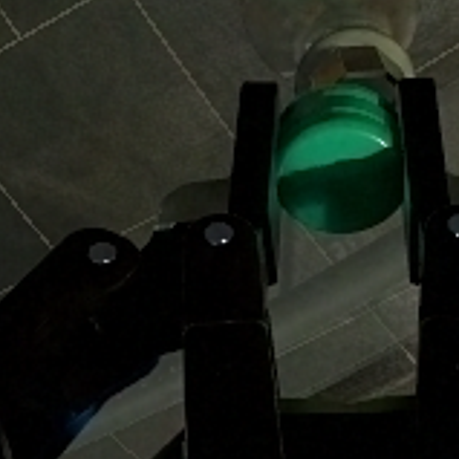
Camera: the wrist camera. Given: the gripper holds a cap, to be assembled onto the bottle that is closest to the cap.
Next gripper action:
Swing the cap's back end 6 deg to the right, pivoting on its leading end. Move the cap 6 mm to the right and 2 mm nearer to the camera. Then push it straight on.
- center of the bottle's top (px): (365, 114)
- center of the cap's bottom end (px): (339, 138)
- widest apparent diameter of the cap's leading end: 130 px
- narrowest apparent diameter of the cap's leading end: 109 px
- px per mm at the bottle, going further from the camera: 4.3
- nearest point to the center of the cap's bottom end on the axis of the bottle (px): (368, 121)
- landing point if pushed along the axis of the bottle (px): (337, 130)
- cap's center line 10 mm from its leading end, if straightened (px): (346, 161)
